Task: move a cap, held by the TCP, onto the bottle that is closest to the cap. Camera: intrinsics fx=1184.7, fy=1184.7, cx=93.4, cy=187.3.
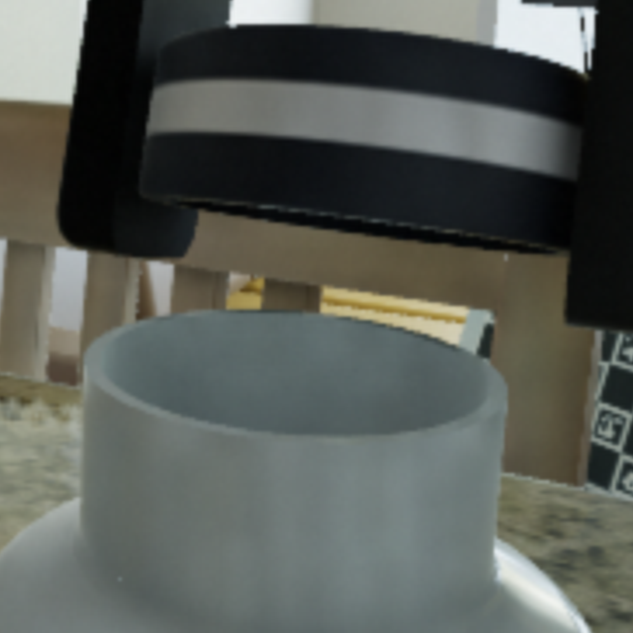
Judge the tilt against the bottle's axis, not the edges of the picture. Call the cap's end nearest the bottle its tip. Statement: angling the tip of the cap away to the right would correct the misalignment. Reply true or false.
true
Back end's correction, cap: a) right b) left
b
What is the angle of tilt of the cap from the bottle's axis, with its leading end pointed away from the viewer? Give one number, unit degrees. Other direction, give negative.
-13
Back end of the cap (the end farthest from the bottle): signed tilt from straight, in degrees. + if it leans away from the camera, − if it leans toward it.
13°
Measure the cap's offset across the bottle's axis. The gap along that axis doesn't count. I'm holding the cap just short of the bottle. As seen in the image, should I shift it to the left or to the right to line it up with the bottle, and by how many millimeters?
To the left, 4.6 mm
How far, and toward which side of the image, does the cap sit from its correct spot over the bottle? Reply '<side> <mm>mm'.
right 4.6mm
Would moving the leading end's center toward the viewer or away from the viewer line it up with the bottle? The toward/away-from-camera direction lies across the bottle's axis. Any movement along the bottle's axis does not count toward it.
toward
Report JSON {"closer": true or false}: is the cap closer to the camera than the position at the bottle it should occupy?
{"closer": false}
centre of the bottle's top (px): x=290, y=364
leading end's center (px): x=354, y=227
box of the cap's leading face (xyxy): [137, 195, 591, 258]
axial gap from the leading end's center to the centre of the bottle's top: 7.2 mm
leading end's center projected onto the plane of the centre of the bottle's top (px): x=350, y=304
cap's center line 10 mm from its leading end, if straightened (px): x=361, y=117
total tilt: 14 degrees
